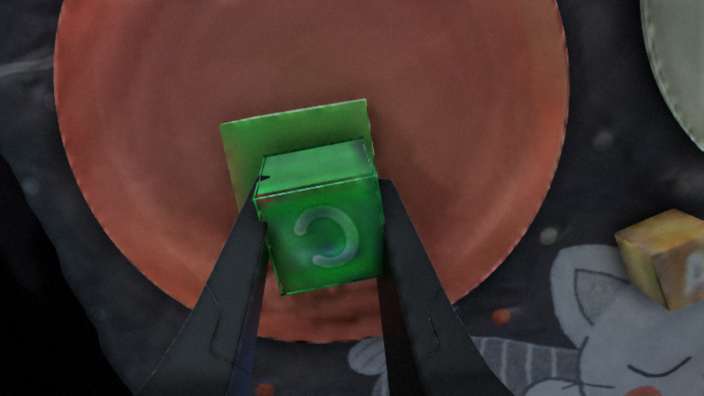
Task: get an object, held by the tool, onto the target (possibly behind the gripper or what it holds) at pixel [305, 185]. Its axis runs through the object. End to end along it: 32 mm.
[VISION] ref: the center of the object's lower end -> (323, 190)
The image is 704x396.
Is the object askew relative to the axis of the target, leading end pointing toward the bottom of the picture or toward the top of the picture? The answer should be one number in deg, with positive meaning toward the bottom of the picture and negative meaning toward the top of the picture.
-10

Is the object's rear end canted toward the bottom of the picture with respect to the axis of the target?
Yes

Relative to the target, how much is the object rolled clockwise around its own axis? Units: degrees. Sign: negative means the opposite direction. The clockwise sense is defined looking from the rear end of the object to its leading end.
-1

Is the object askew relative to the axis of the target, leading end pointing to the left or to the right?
Left

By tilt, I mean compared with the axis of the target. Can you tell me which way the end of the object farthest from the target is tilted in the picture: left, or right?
Right

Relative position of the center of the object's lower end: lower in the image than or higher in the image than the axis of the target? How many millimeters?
Lower, 0.2 mm
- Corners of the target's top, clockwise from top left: (217, 124), (366, 99), (387, 242), (249, 262)
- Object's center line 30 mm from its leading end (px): (326, 235)
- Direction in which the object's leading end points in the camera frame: [-0.09, -0.42, 0.90]
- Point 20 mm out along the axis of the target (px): (297, 201)
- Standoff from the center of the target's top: 5.6 mm
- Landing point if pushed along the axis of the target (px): (324, 186)
